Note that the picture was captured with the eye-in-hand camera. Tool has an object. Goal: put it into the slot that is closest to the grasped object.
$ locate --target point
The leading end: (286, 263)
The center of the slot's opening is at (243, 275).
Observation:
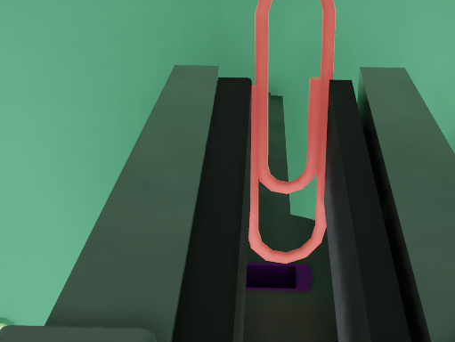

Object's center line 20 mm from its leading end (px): (290, 59)
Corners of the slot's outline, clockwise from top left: (190, 263), (300, 266), (299, 288), (185, 286)
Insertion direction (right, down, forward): [0.01, 0.91, 0.41]
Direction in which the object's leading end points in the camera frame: [0.00, 0.95, 0.32]
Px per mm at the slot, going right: 9.9
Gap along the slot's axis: 3.4 mm
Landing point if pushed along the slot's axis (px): (286, 293)
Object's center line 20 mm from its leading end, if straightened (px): (288, 65)

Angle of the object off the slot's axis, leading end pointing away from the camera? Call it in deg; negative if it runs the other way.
-6

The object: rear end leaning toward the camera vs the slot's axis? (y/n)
No

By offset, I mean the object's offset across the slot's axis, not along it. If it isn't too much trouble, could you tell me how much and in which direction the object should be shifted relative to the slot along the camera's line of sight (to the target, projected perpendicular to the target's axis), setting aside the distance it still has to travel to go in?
3.3 mm away from the camera

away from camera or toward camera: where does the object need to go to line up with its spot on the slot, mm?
away from camera, 3.3 mm

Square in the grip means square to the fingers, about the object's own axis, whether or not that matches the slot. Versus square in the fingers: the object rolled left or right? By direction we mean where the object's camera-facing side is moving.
Right

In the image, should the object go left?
Yes

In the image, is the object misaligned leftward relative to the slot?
No

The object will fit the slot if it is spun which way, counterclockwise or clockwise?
clockwise

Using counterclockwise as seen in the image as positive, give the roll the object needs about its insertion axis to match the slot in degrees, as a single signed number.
-15
